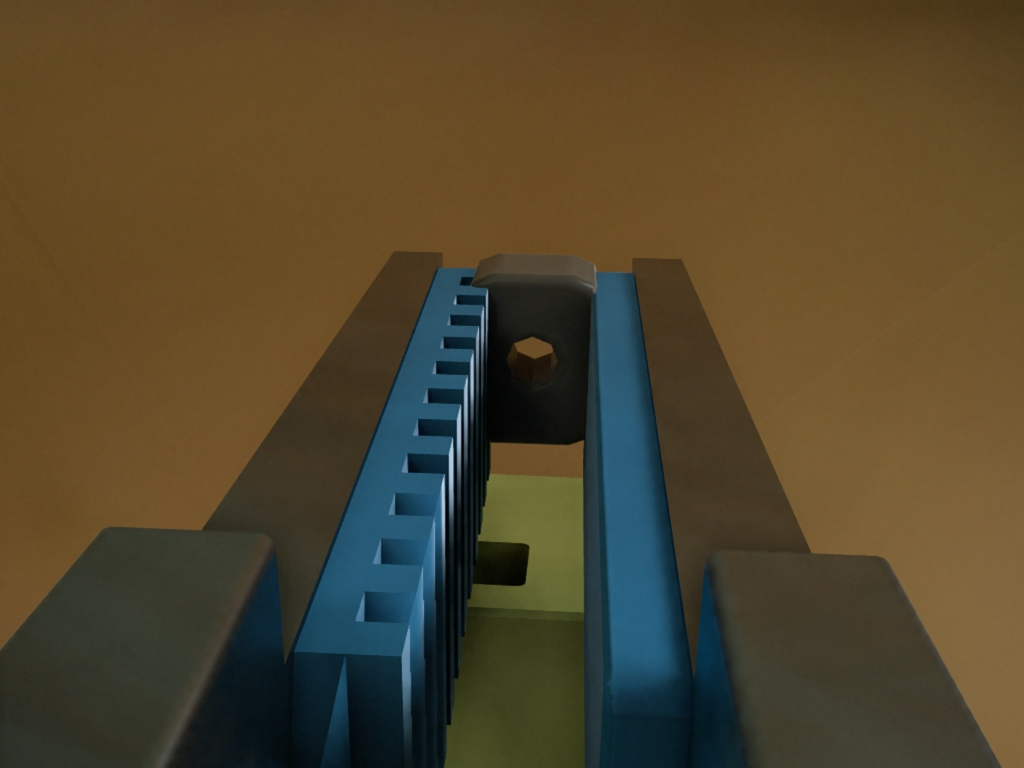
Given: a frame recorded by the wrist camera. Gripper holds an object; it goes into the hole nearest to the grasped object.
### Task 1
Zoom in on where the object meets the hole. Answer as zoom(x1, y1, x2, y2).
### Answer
zoom(300, 160, 840, 700)
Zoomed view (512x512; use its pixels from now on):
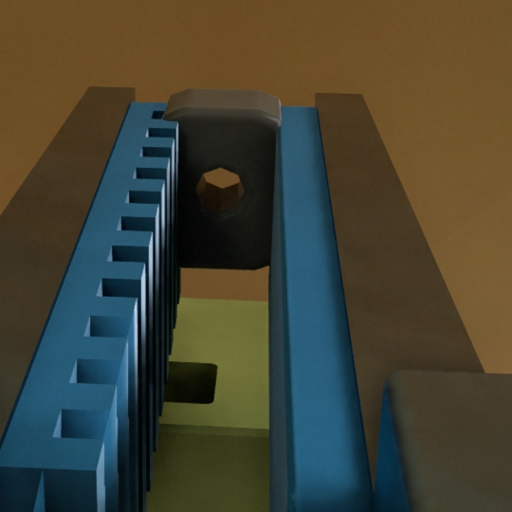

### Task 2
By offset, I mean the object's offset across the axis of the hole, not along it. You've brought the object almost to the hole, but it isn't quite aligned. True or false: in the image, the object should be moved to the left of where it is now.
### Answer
True

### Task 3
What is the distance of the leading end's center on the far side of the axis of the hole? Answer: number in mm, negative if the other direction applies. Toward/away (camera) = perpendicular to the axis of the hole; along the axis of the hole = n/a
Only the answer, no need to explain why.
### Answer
0.2

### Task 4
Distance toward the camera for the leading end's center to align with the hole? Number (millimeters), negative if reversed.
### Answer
0.2

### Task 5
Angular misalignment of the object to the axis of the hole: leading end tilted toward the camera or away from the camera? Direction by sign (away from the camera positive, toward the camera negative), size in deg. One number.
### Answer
5.0

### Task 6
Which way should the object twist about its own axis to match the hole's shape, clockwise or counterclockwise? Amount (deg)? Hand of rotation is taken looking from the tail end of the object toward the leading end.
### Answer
clockwise, 0.4°
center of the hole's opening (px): [150, 379]
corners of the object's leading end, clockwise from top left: [165, 235], [277, 239], [278, 274], [157, 269]
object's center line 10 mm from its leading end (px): [222, 131]
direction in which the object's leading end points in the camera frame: [-0.02, 0.94, 0.35]
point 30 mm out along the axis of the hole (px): [157, 1]
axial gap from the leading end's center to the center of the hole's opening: 10.7 mm
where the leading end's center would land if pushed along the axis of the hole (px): [215, 380]
